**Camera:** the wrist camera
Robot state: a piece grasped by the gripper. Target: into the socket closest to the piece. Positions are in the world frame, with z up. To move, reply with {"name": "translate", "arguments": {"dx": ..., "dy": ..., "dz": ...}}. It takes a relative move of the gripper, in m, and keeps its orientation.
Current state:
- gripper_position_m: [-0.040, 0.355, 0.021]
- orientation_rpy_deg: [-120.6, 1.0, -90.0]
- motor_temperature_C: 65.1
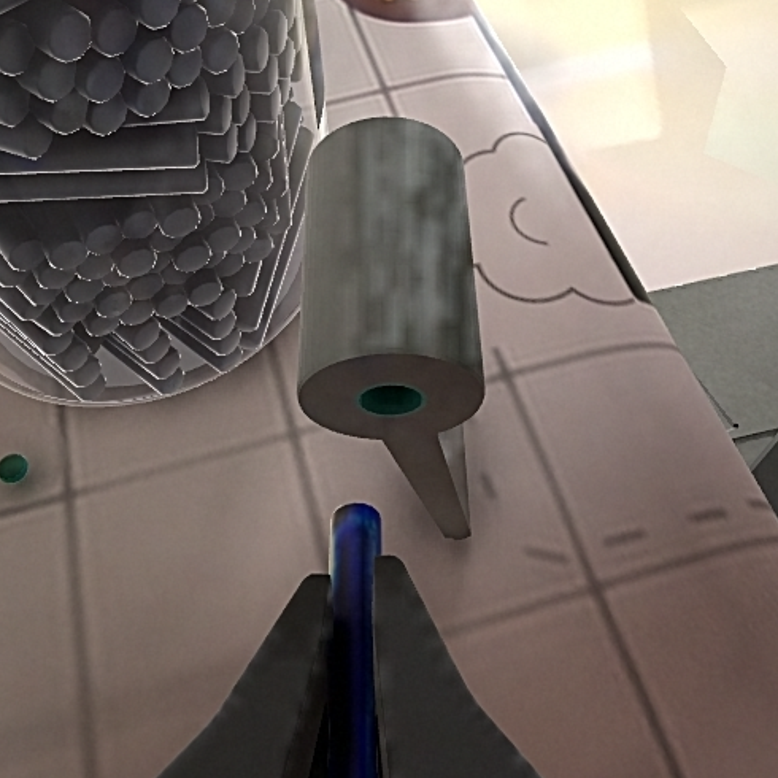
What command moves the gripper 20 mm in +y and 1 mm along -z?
{"name": "translate", "arguments": {"dx": 0.000, "dy": 0.020, "dz": -0.001}}
